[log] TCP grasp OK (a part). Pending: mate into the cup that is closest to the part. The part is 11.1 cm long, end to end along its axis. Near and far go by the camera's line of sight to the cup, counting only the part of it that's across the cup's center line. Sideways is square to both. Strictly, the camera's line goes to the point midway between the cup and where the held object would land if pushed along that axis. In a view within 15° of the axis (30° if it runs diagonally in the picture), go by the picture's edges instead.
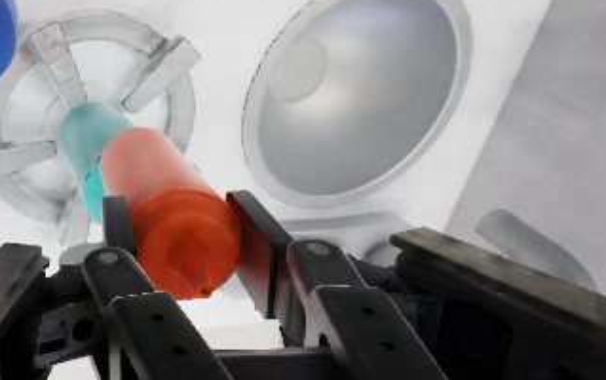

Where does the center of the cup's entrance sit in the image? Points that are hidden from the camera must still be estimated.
[132, 187]
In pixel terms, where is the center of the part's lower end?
[139, 165]
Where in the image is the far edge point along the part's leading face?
[161, 195]
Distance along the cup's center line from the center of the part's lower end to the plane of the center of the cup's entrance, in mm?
8 mm
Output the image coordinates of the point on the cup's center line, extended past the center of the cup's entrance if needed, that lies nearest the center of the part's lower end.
[138, 195]
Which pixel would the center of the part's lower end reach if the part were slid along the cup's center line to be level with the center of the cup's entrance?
[132, 158]
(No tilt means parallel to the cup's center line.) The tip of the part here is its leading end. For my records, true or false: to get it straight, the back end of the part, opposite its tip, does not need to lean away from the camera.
False
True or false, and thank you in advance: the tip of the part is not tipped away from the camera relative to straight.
False
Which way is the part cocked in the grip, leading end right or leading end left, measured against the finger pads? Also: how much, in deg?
Left, 1.1°
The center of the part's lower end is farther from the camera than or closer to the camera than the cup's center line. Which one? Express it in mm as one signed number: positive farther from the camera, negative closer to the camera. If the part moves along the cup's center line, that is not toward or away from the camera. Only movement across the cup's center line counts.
-13
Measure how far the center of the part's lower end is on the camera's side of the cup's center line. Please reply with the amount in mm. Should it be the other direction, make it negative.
13
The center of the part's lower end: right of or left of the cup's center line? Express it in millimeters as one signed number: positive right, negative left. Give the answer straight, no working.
8
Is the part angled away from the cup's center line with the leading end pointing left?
No
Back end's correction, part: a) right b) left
a
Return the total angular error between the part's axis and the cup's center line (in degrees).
17.2°
